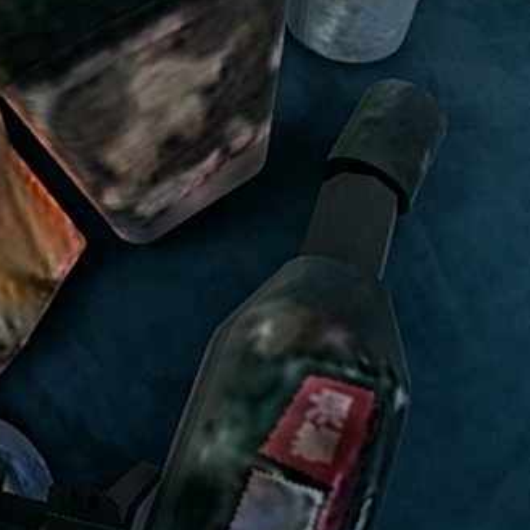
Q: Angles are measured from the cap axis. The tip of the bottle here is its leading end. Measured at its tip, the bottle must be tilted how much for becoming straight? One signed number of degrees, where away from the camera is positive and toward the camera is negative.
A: -10°
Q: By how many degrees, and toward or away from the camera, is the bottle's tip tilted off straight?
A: 10 degrees, away from the camera.
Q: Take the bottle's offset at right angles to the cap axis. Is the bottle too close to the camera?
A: Yes.
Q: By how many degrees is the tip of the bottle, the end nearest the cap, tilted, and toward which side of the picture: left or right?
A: 10° to the left
